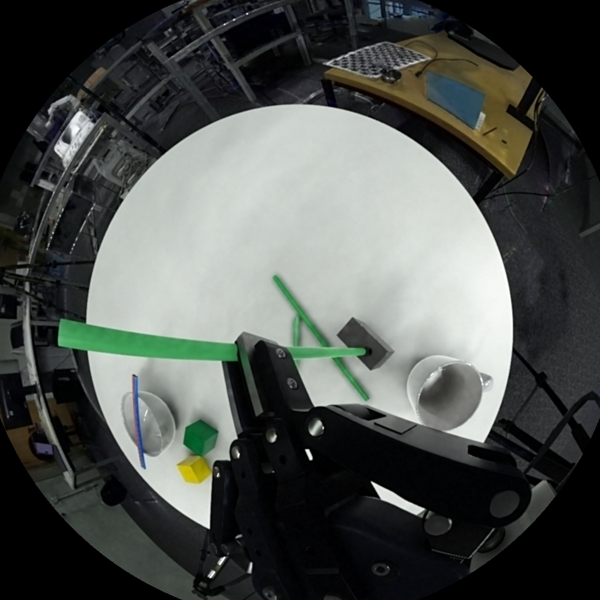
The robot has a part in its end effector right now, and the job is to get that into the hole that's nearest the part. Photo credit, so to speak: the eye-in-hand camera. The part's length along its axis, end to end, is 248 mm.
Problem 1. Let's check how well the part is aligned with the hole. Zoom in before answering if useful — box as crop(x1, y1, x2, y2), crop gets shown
crop(310, 300, 410, 400)
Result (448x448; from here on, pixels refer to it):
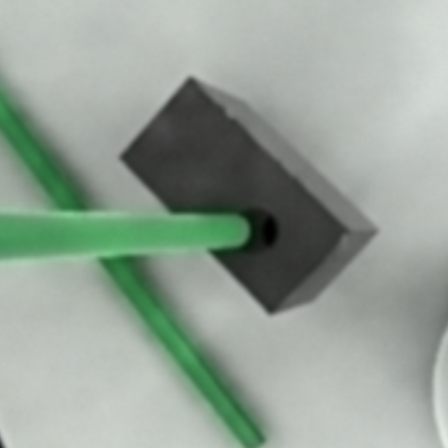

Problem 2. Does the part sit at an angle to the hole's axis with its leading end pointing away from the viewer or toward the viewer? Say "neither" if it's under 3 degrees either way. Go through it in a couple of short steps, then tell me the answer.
If it were straight, the part would be seen about 16° from end-on
It's seen about 17° from end-on
Its back end leans 17 - 16 = 1° away from the viewer, so its leading end points toward the viewer
Answer: neither

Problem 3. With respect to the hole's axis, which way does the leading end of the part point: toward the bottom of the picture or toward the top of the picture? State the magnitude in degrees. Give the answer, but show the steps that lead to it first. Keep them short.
Leading end at (234, 231)
50 mm back along its center line: (161, 234)
If it were straight, that would be at (166, 230)
The difference has a component of 3.7 px toward the bottom of the picture
At about 4.86 px/mm, that's 3.7 / 4.86 = 0.8 mm
Its back end leans asin(0.8 / 50) = 1° that way, so its leading end points toward the top of the picture
Answer: 1 degree up

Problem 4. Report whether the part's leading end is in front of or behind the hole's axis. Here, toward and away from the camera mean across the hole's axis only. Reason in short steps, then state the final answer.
Leading end at (234, 231), hole at (254, 231)
Gap along the axis ≈ 3.9 mm
Pushed straight in, it lands at (238, 231)
Its miss has a component of 15.5 px away from the viewer
Scale that way ≈ 3.77 px/mm
Offset = 15.5 / 3.77 = 4.1 mm
Answer: Behind

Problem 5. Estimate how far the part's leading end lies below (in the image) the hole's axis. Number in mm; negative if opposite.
0.0
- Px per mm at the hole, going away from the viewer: 3.8
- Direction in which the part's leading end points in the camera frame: [0.55, 0.20, 0.81]
